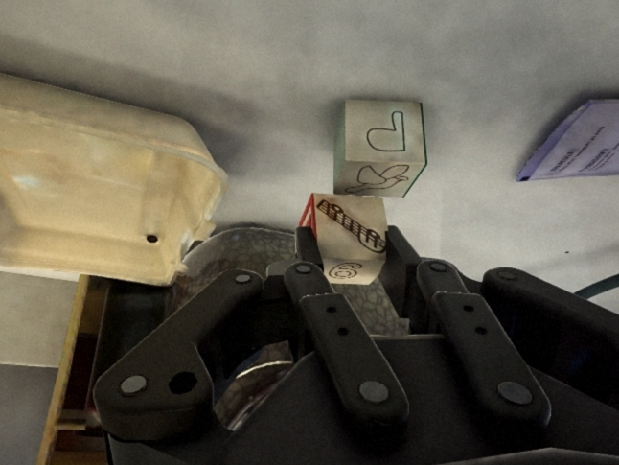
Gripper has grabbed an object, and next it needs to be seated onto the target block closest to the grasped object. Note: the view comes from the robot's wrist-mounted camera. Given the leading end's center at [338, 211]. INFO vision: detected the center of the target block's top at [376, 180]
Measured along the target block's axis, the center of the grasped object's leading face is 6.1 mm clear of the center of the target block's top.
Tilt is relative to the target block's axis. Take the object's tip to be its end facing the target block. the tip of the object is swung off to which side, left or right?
left
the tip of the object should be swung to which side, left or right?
right
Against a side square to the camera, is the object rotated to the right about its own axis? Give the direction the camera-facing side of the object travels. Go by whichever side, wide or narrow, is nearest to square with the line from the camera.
Yes
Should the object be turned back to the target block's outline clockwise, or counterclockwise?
counterclockwise
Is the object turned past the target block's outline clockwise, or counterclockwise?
clockwise
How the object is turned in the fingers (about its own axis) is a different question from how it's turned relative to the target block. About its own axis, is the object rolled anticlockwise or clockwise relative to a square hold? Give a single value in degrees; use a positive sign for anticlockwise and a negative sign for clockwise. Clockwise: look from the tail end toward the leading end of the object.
-7
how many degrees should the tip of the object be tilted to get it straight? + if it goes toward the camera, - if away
+4°
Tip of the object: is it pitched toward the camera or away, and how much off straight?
Away, 4°
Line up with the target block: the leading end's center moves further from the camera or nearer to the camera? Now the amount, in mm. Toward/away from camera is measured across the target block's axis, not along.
Nearer, 15.6 mm
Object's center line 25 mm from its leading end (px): [343, 263]
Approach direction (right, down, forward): [0.05, -0.92, 0.39]
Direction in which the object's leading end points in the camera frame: [0.00, -0.88, 0.47]
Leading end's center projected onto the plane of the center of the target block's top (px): [338, 198]
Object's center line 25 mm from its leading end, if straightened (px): [339, 265]
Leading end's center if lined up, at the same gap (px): [377, 194]
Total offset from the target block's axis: 22.6 mm
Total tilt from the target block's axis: 6°
